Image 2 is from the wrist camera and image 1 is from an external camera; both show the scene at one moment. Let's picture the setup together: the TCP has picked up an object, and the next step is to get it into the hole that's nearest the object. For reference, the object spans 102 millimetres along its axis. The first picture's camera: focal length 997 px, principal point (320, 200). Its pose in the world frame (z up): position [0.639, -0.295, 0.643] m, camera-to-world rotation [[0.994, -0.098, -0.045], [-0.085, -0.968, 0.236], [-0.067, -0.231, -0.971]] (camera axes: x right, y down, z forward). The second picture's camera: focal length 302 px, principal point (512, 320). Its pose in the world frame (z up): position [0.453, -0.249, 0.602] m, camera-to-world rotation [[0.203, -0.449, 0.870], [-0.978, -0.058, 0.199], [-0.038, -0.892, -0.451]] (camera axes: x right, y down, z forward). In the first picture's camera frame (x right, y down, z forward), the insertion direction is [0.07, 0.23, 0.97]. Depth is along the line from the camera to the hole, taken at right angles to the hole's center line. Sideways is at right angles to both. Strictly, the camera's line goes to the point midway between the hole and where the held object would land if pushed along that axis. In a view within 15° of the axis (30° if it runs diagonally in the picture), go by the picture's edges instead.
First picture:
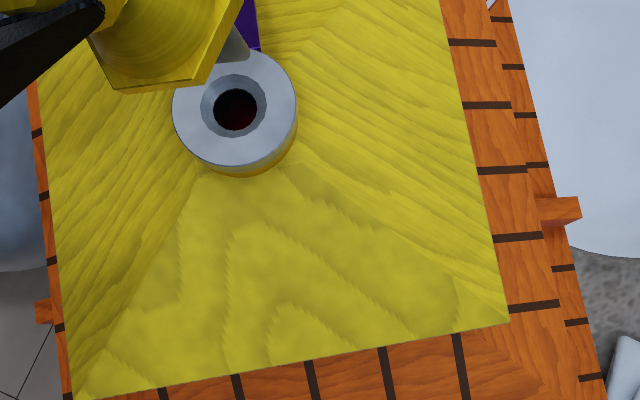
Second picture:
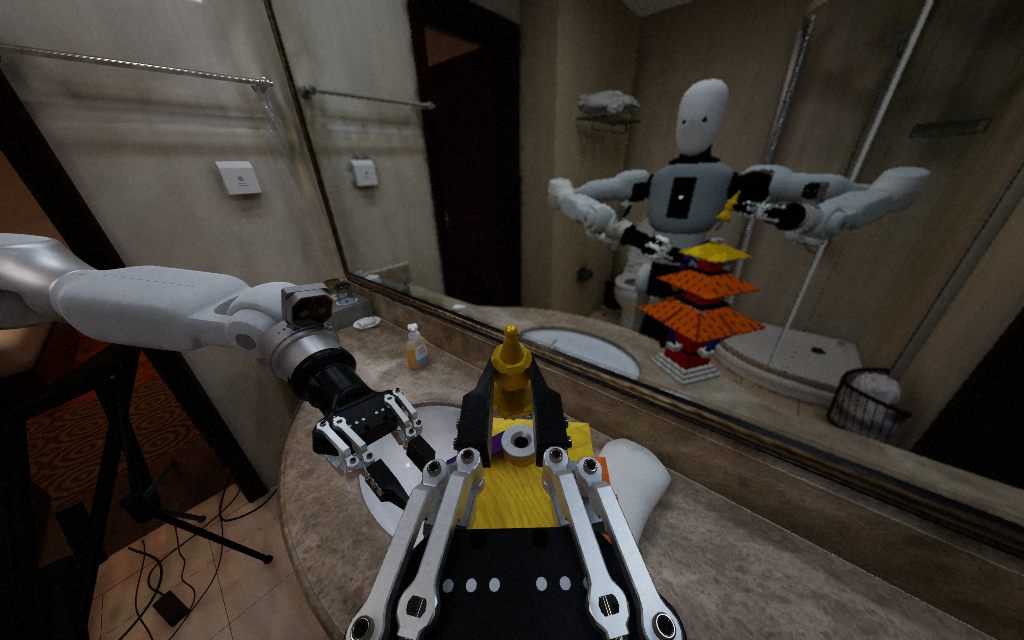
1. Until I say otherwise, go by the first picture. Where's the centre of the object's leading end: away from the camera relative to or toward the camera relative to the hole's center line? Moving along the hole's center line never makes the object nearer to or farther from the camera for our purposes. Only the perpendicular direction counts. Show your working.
The first picture: lower end at (243, 53), hole at (233, 105)
The second picture: lower end at (513, 418), hole at (521, 439)
Let g be the gap along the axis, d the offset away from the first picture's camera, and s the offset to the right in the first picture
s ≈ 6.8 mm
In the first picture it looks 9.6 mm out along the axis: 0.35 g + 0.93 d - 0.04 s = 9.6
In the second picture it looks 15.0 mm out along the axis: 0.66 g - 0.08 d + 0.74 s = 15.0
Solving: g = 15.7 mm, d = 4.7 mm
Answer: Away

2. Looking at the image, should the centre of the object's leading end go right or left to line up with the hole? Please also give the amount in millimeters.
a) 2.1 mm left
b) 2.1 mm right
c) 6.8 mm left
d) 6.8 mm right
c
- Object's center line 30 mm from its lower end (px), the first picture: (173, 18)
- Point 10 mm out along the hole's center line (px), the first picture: (226, 91)
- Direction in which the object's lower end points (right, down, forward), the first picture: [0.39, 0.10, 0.92]
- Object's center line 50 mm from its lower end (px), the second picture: (512, 382)
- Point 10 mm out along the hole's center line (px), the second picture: (520, 429)
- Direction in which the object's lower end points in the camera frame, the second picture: [0.01, 0.68, 0.73]
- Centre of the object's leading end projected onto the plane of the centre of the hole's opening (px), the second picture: (513, 433)
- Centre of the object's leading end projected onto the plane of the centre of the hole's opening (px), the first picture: (252, 77)
